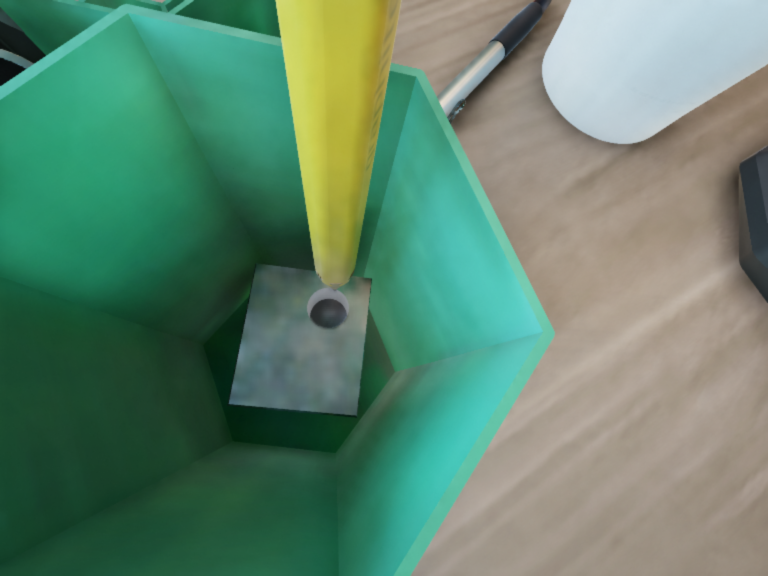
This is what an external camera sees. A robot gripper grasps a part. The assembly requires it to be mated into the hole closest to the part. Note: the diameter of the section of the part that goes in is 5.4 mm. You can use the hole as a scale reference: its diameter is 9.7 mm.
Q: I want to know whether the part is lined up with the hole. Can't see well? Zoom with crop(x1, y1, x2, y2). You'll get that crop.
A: crop(270, 250, 380, 360)
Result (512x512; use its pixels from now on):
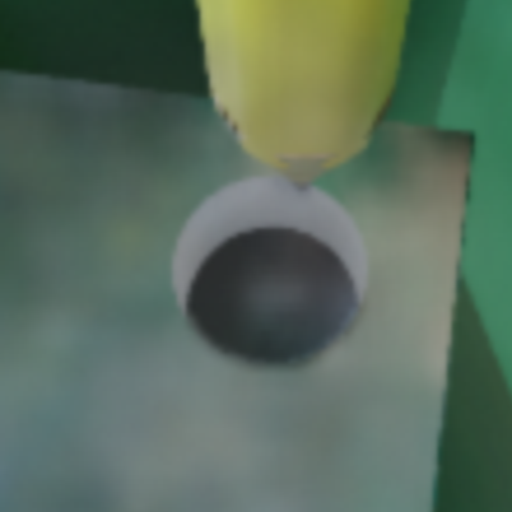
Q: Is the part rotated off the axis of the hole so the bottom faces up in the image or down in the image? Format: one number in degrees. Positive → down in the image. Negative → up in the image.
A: 1
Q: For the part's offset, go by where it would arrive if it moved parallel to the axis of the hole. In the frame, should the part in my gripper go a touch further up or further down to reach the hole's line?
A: down
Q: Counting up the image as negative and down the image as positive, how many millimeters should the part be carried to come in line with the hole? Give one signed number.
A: +4 mm
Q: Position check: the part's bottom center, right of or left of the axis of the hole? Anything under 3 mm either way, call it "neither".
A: neither
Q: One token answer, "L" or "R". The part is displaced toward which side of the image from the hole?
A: R
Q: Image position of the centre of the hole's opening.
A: (270, 269)
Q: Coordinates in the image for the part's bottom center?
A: (301, 185)
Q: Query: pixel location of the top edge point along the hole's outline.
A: (274, 175)
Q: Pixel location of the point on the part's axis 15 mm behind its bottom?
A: (303, 90)
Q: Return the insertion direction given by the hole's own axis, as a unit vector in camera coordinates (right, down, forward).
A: [-0.14, 0.25, 0.96]
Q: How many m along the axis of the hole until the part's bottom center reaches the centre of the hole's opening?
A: Can't tell exactly from nearly end-on: probably 0.000 to 0.006 m. A look from the side would settle it.
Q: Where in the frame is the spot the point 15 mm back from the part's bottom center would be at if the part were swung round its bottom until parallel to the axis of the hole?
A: (304, 96)
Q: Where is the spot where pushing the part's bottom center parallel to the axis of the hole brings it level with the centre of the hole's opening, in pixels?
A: (301, 196)
